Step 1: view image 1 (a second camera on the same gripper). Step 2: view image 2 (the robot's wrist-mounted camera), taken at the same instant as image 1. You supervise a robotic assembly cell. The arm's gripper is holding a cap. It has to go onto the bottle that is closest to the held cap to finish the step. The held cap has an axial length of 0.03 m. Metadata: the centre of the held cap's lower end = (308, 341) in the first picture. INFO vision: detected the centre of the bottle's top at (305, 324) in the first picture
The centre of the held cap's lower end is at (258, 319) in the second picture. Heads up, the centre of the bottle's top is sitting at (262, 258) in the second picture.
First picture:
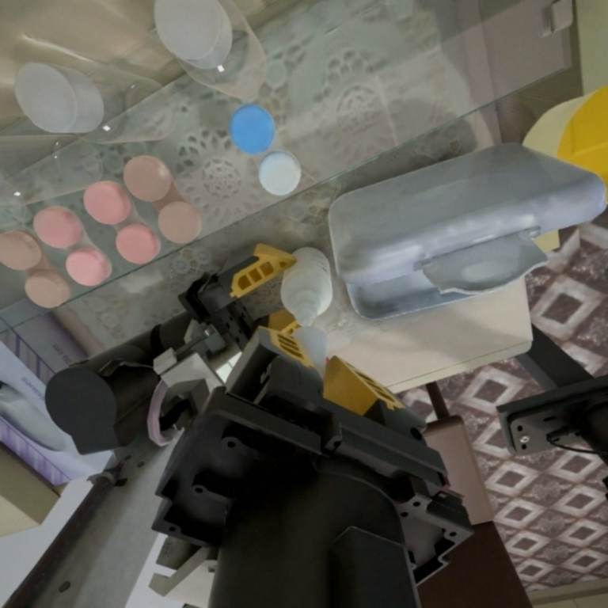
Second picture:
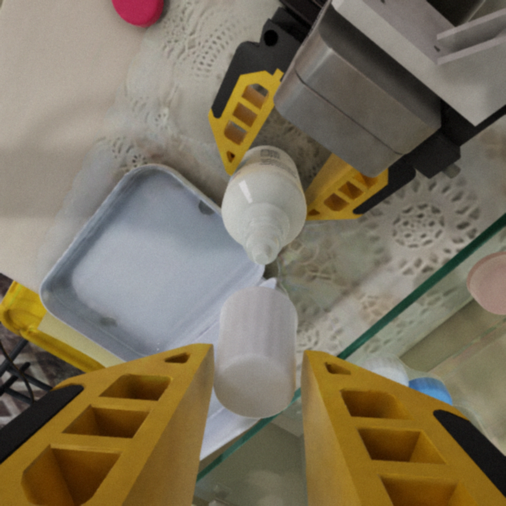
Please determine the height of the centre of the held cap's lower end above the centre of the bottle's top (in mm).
30 mm
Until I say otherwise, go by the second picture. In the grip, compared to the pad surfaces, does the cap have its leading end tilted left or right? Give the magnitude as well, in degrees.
0°
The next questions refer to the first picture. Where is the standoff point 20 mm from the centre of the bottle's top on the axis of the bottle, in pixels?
(304, 339)
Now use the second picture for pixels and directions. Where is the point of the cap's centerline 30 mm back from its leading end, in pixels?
(253, 389)
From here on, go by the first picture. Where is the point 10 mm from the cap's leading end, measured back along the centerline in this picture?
(308, 351)
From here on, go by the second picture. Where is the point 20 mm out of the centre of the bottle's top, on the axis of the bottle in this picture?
(260, 286)
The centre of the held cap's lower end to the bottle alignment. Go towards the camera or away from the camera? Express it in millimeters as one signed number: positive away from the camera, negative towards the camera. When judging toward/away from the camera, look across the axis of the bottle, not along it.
-6
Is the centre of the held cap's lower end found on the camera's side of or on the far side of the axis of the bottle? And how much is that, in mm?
Far side, 6 mm
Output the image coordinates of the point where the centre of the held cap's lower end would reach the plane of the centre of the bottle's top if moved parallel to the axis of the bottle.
(261, 271)
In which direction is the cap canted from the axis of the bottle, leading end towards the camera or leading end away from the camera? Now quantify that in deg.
Away, 4°
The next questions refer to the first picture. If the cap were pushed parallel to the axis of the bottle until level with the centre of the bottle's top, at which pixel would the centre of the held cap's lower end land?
(309, 317)
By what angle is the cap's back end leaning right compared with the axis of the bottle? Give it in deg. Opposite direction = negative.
-2
